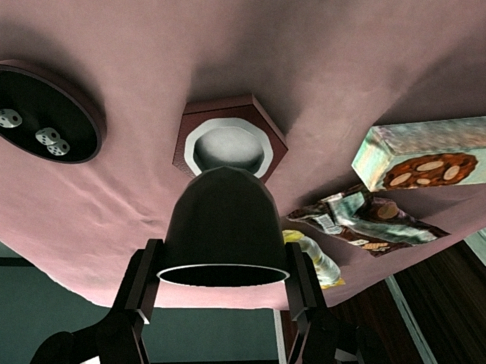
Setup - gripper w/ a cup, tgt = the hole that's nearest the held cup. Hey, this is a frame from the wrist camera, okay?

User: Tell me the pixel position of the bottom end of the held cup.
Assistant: [227, 183]

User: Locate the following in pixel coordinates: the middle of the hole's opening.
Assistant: [228, 157]

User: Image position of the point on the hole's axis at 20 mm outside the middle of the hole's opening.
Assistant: [228, 173]

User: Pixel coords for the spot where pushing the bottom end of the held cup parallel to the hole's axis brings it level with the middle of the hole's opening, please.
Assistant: [228, 158]

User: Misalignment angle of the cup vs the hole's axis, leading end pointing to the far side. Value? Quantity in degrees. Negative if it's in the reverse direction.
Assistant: -10

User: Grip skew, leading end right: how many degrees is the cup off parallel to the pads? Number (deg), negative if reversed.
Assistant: 0
